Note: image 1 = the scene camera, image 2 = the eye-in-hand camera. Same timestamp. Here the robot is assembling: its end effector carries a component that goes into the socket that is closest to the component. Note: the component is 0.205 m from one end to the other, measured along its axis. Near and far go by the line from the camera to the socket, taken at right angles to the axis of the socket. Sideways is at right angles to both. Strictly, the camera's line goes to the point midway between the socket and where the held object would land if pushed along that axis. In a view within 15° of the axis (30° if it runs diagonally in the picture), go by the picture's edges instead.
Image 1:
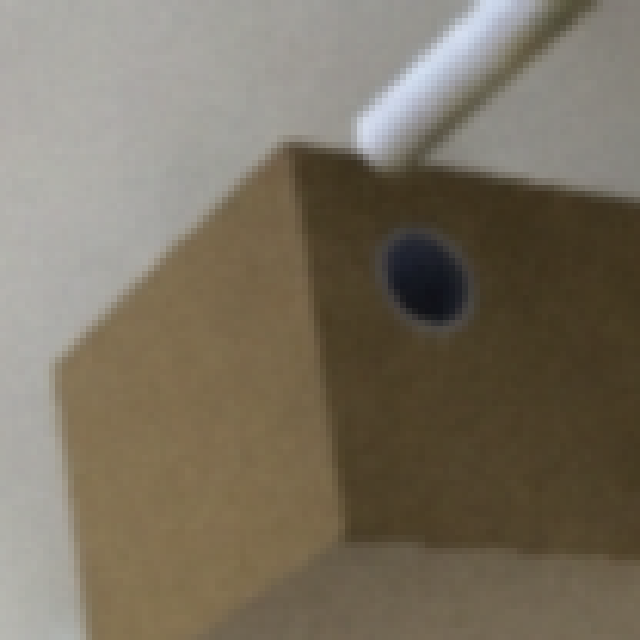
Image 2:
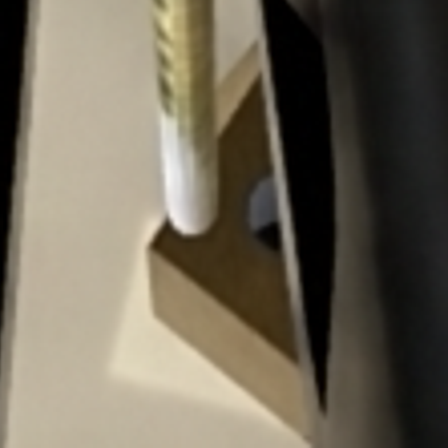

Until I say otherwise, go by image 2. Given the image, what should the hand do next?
Tilt the component's rear end 5.3 degrees toward the bottom of the picture, pivoting on its leading end. Shift the component 8.1 mm to the right. Then guide it straight in.
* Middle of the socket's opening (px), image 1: (426, 279)
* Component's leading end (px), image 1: (384, 144)
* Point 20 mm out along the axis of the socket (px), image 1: (595, 142)
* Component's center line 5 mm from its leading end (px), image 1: (428, 104)
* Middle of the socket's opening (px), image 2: (283, 212)
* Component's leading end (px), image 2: (193, 207)
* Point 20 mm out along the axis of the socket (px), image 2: (290, 165)
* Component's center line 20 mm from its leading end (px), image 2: (189, 133)
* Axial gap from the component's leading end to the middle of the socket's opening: 4.9 mm
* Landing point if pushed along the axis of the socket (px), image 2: (193, 217)
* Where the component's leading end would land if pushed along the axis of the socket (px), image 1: (347, 178)
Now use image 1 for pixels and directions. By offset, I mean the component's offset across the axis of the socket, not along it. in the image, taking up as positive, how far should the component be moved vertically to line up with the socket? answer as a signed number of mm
-8.1 mm
